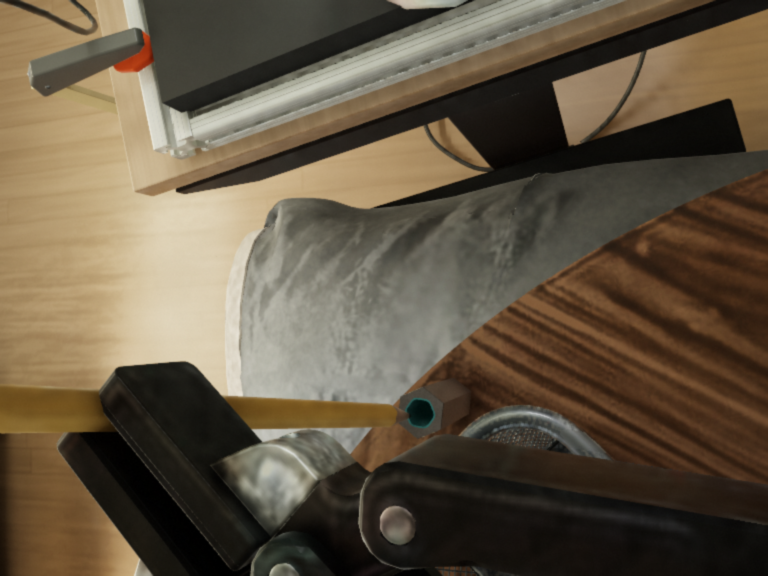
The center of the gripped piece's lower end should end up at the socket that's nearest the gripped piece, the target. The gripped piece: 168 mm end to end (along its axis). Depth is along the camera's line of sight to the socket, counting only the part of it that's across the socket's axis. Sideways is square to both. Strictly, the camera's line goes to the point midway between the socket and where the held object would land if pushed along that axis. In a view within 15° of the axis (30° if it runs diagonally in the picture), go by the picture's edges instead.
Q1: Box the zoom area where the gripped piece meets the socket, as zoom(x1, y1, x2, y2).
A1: zoom(350, 360, 450, 460)
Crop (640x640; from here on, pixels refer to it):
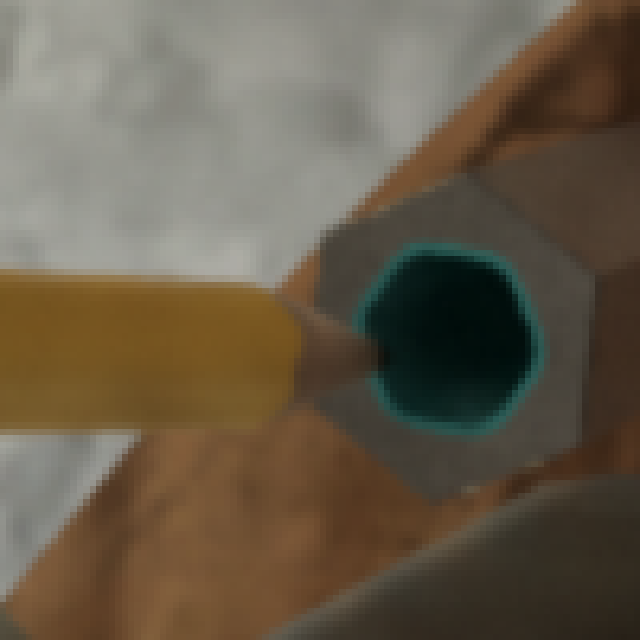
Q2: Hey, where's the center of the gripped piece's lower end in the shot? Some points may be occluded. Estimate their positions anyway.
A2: [385, 357]
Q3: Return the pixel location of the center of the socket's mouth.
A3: [448, 339]
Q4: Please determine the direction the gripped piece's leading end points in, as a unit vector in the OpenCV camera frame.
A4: [0.45, 0.17, 0.88]
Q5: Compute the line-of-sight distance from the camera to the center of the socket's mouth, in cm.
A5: 23.3 cm
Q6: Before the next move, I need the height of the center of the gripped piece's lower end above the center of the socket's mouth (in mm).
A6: 3.4
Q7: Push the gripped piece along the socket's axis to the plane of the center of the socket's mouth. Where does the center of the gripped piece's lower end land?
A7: [403, 349]
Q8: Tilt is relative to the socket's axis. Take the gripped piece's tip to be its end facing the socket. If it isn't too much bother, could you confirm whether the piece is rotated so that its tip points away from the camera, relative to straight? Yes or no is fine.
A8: No
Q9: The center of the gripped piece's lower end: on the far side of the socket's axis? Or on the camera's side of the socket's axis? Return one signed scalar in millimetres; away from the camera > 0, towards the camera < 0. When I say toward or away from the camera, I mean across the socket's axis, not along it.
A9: 2.5
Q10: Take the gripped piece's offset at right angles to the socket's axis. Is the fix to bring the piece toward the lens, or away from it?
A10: Toward the lens, 2.5 mm.
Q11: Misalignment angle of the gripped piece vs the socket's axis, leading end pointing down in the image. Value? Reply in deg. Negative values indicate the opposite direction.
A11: 9
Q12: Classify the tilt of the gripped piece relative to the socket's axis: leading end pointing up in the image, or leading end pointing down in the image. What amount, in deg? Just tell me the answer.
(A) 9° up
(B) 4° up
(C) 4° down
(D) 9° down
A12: D
